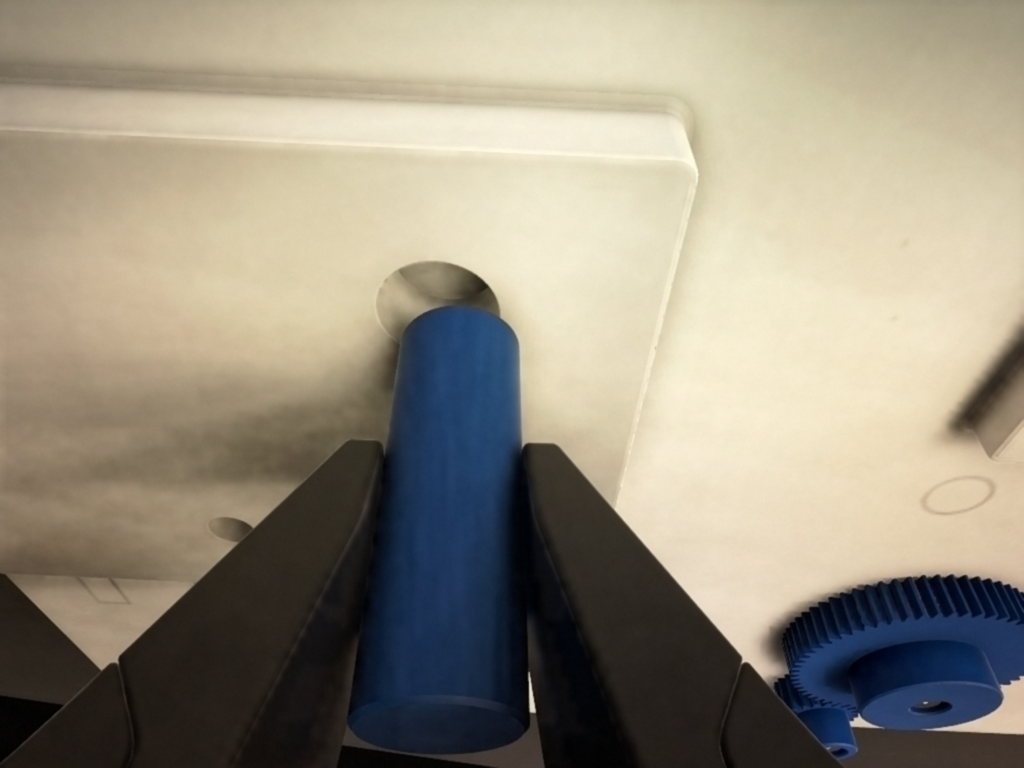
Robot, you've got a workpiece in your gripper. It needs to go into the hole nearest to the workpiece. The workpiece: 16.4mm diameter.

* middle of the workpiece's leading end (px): [460, 347]
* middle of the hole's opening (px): [437, 312]
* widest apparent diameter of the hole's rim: 124 px
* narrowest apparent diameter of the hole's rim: 93 px
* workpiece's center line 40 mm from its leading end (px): [444, 632]
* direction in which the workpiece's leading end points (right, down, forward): [-0.01, -0.74, 0.67]
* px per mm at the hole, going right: 7.3
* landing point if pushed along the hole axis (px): [461, 334]
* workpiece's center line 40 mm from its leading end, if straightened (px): [425, 626]

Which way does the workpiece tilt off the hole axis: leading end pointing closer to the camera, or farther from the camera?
closer

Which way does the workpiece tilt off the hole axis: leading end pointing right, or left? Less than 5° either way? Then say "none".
none

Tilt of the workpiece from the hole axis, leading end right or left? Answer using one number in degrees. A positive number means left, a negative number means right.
2.8

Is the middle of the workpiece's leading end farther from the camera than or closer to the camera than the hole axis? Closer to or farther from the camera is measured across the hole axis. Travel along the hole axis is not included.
farther

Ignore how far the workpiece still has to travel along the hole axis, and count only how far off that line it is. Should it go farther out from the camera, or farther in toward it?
Farther in toward the camera, 3 mm.

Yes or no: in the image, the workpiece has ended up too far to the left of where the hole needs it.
No

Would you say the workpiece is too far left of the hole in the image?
No
